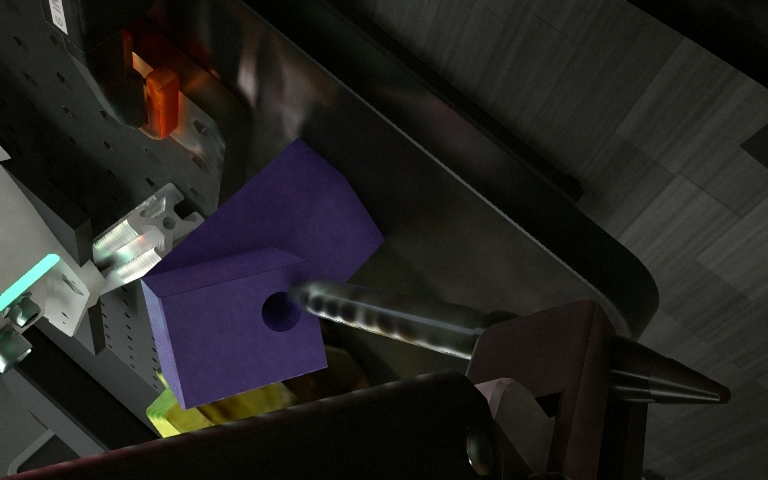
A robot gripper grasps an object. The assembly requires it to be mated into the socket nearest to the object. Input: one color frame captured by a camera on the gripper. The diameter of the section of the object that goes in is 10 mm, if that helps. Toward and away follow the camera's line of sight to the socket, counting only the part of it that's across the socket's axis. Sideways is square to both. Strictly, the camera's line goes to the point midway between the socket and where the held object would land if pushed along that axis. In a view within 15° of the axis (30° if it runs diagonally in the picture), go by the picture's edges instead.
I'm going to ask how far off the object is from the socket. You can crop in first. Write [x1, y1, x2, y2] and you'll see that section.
[240, 220, 390, 370]
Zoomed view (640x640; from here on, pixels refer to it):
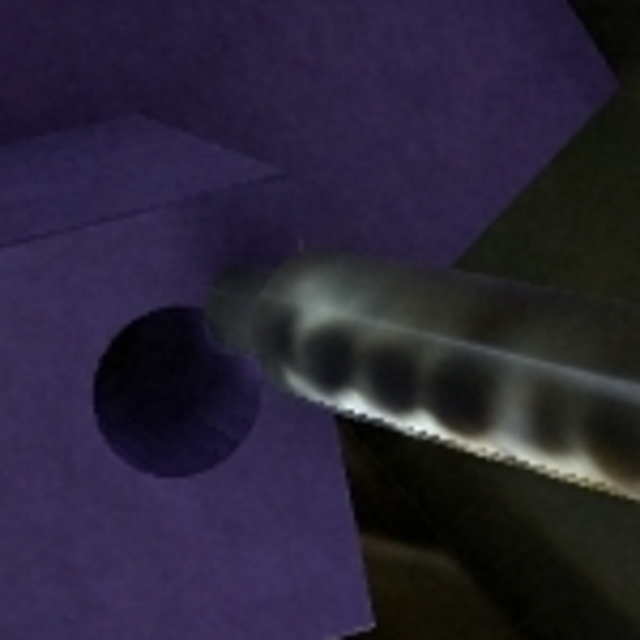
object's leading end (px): [246, 307]
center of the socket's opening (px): [178, 391]
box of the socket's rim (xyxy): [92, 305, 262, 478]
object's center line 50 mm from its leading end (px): [603, 394]
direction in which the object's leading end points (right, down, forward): [-0.47, -0.04, 0.88]
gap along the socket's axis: 2 mm
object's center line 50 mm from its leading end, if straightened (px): [527, 453]
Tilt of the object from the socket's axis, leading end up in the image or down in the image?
down
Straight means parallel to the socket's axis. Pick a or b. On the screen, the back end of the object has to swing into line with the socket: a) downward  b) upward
a
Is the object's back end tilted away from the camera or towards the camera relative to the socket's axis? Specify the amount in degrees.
away, 3°
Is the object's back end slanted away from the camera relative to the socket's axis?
yes
